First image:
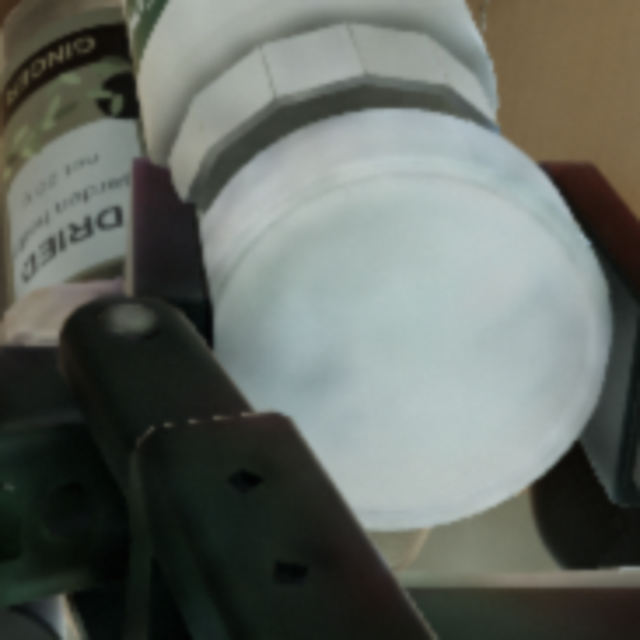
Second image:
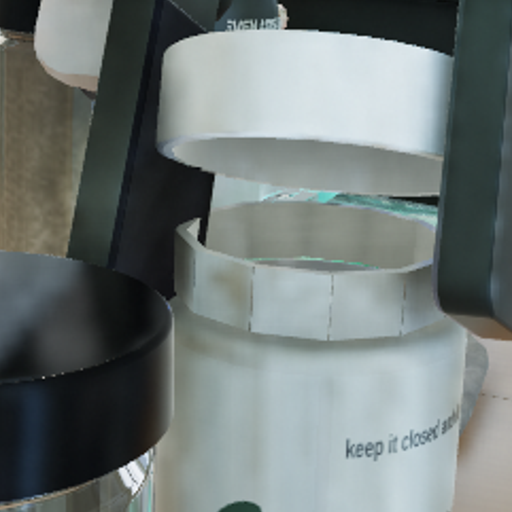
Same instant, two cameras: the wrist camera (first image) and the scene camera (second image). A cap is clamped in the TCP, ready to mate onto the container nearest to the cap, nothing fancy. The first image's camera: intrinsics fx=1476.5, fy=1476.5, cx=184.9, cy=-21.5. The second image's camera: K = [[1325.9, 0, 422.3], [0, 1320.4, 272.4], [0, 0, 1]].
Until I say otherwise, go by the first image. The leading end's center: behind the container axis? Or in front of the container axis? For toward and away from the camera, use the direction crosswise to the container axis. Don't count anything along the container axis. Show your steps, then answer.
The first image: leading end at [383, 291], container at [346, 198]
The second image: leading end at [325, 168], container at [319, 234]
Let g be the gap along the axis, d the offset away from the first image's camera, and s the offset to the right in the first image
s ≈ 0.7 mm
In the first image it looks 10.2 mm out along the axis: 0.75 g + 0.66 d = 10.2
In the second image it looks 8.2 mm out along the axis: 0.97 g - 0.26 d - 0.02 s = 8.2
Solving: g = 9.7 mm, d = 4.5 mm
Answer: behind
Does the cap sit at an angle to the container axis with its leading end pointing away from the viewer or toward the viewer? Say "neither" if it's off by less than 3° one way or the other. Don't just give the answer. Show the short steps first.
If it were straight, the cap would be seen about 53° from end-on
It's seen about 31° from end-on
Its tail end leans 53 - 31 = 22° toward the viewer, so its leading end points away from the viewer
Answer: away
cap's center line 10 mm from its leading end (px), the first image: [400, 342]
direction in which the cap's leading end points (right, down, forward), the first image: [-0.04, -0.31, 0.95]
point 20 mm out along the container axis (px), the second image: [328, 80]
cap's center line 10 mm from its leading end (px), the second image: [333, 89]
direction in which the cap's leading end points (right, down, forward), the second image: [-0.08, 0.99, -0.09]
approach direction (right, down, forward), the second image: [-0.08, 0.96, 0.28]
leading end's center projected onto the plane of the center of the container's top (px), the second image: [320, 243]
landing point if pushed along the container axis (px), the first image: [360, 222]
